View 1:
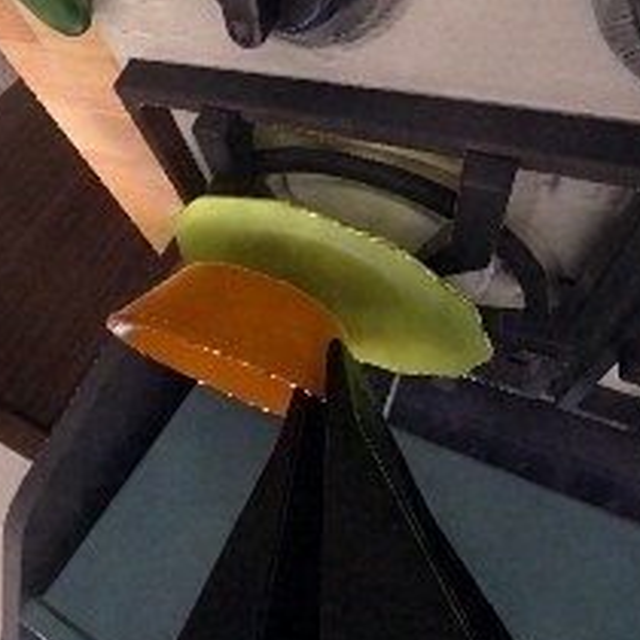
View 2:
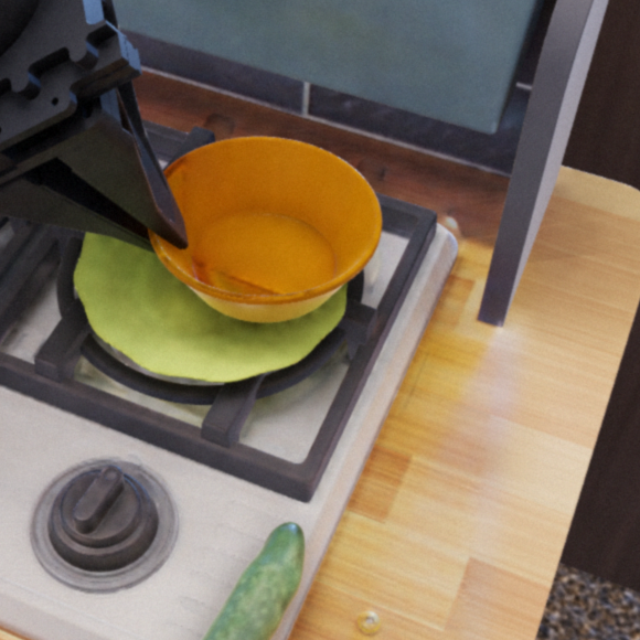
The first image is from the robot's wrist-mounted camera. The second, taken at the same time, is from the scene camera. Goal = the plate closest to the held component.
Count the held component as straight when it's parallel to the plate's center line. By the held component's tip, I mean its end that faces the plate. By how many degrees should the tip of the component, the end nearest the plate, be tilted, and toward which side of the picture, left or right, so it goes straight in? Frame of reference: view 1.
4° to the right
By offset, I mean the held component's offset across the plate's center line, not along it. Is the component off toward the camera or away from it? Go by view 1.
away
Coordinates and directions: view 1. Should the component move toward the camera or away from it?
toward
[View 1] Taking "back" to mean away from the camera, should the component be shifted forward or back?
forward
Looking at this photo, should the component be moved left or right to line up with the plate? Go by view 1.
It should be moved right.
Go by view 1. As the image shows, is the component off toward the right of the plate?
No
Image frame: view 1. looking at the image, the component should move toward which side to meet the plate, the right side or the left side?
the right side
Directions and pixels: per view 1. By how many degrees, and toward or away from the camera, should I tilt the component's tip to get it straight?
3 degrees, away from the camera.
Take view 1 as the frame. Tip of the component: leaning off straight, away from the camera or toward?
Toward
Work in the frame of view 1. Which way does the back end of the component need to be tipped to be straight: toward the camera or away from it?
The back end needs to be tipped toward the camera.
